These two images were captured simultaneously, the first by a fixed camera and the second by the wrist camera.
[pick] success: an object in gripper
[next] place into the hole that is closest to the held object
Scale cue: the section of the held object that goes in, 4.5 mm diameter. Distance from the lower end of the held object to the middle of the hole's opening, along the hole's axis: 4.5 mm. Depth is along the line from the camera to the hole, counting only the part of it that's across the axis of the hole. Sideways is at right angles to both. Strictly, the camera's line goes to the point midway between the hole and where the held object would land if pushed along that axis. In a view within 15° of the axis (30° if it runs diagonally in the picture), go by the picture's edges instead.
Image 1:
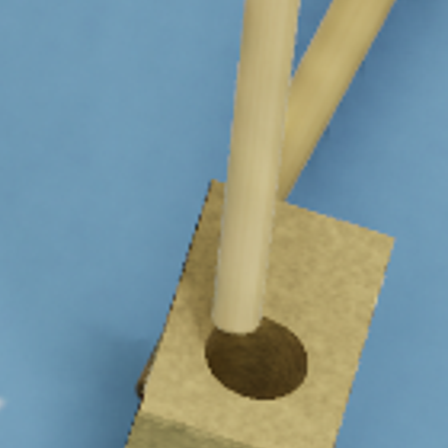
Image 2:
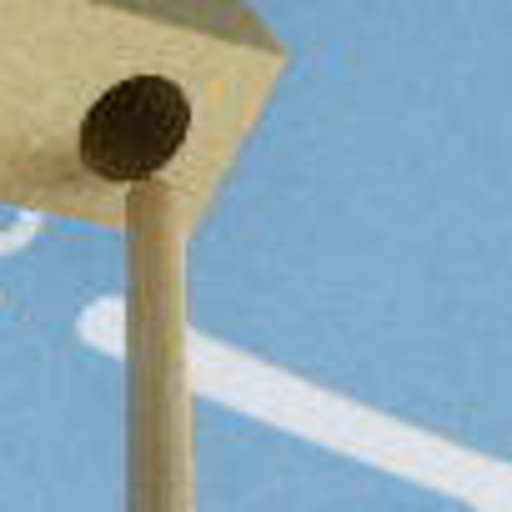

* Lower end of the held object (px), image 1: (235, 325)
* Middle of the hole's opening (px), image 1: (256, 357)
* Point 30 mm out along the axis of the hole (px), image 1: (328, 143)
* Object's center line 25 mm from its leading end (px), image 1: (264, 70)
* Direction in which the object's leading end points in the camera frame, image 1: [-0.08, 0.89, 0.45]
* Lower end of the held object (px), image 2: (153, 196)
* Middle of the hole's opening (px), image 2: (134, 130)
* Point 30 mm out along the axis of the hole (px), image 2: (307, 372)
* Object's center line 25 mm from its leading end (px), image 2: (156, 416)
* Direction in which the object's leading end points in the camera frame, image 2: [-0.02, -0.78, 0.63]
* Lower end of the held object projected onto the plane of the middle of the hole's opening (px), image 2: (129, 162)
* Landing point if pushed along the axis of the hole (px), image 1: (225, 356)
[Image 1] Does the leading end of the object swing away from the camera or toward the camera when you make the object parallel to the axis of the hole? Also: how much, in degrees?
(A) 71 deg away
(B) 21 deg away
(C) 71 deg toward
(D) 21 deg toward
B
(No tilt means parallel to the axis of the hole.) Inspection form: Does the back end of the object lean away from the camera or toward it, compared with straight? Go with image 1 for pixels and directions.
The back end leans 21° away from the camera.
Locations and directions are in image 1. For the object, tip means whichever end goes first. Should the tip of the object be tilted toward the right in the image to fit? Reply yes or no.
no
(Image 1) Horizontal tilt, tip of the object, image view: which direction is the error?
Right
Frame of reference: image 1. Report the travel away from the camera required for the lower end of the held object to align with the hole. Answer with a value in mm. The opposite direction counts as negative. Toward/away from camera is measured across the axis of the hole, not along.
1.0
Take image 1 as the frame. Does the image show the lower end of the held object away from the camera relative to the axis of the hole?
No
